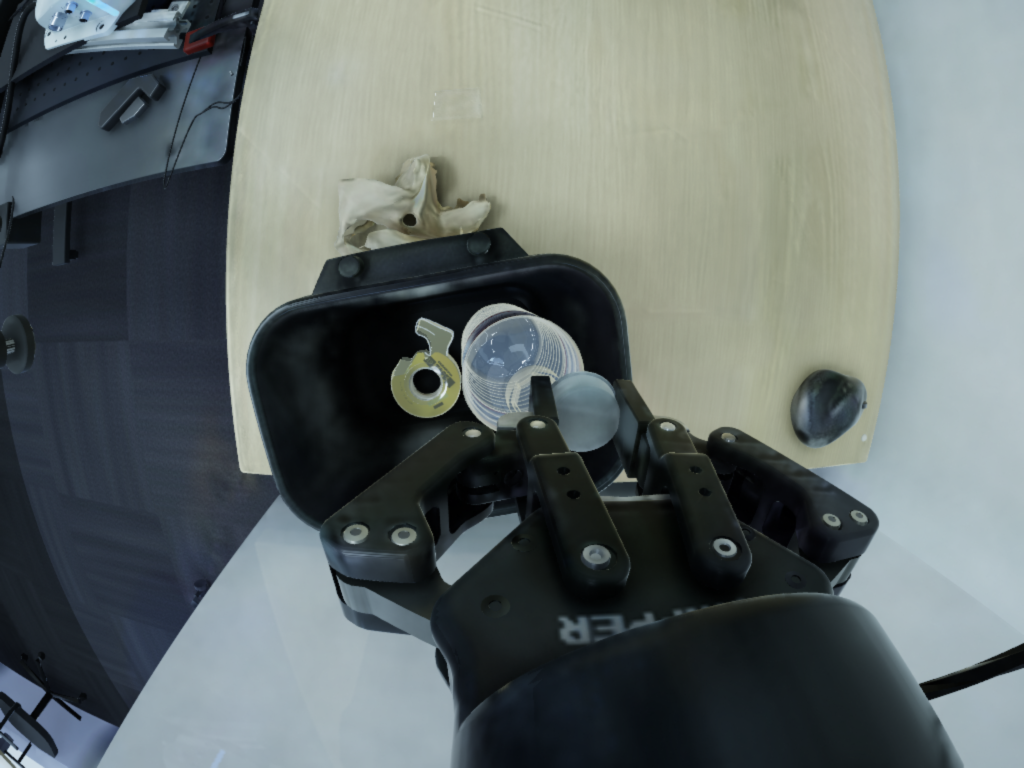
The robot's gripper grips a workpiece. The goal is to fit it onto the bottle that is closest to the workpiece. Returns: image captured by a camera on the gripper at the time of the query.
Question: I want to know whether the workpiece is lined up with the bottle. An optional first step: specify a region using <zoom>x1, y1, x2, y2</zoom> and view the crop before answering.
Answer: <zoom>450, 280, 660, 490</zoom>
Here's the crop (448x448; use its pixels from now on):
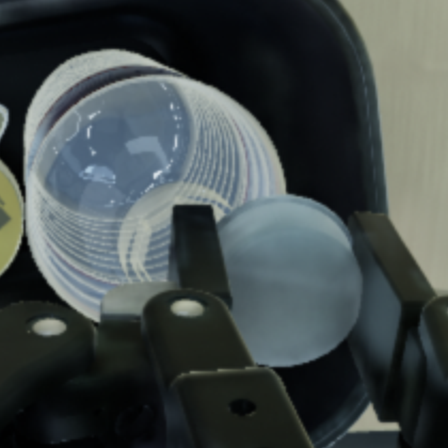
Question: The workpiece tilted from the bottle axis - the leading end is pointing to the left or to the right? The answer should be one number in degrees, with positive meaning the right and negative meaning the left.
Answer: 6
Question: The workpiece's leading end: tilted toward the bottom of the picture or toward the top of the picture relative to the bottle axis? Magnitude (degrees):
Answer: Up, 10°
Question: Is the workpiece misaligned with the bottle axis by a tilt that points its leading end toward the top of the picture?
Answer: Yes
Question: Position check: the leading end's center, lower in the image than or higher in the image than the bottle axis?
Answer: Higher
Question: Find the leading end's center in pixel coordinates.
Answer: (277, 269)
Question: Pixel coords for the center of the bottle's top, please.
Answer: (191, 260)
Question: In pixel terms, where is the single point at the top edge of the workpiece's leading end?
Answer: (282, 193)
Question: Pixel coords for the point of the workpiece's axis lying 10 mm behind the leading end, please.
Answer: (285, 295)
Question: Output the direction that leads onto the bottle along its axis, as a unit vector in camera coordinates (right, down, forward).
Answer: [-0.11, -0.23, 0.97]
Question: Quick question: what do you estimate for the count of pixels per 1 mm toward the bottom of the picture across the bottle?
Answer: 5.0
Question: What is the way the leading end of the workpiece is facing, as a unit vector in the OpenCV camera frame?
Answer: [0.00, -0.39, 0.92]
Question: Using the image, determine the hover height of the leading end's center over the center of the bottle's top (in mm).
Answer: 16 mm
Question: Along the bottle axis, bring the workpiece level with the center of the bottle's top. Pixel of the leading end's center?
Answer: (256, 247)
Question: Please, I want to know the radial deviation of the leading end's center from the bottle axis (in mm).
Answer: 13 mm
